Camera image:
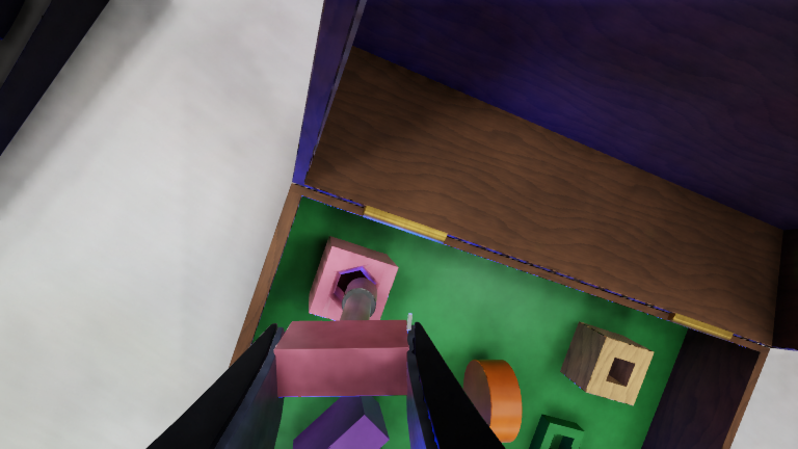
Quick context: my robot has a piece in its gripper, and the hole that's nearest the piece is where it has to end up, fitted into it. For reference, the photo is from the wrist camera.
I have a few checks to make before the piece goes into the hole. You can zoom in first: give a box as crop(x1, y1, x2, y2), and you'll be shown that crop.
crop(300, 240, 410, 350)
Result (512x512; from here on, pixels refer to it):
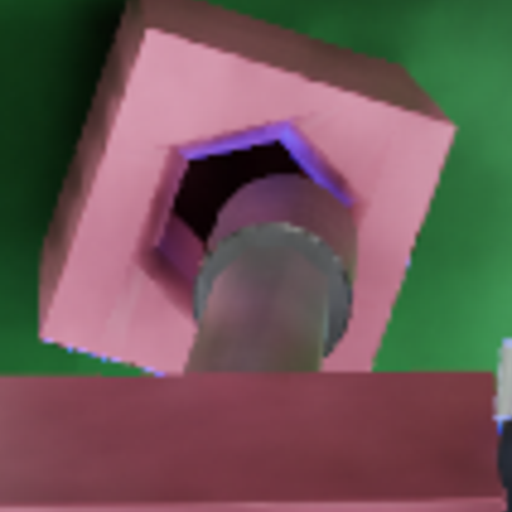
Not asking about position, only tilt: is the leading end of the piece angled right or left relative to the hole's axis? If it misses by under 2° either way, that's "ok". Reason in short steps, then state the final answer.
Leading end at (285, 245)
30 mm back along its center line: (252, 381)
If it were straight, that would be at (337, 371)
The difference has a component of 82.9 px left
At about 15.97 px/mm, that's 82.9 / 15.97 = 5.2 mm
Its back end leans asin(5.2 / 30) = 10° that way, so its leading end points right
Answer: right
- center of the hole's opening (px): (251, 232)
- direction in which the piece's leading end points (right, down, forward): [-0.01, -0.13, 0.99]
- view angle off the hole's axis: 16°
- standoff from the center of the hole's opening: 2.7 mm
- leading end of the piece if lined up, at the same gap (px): (254, 241)
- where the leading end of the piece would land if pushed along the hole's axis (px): (282, 236)
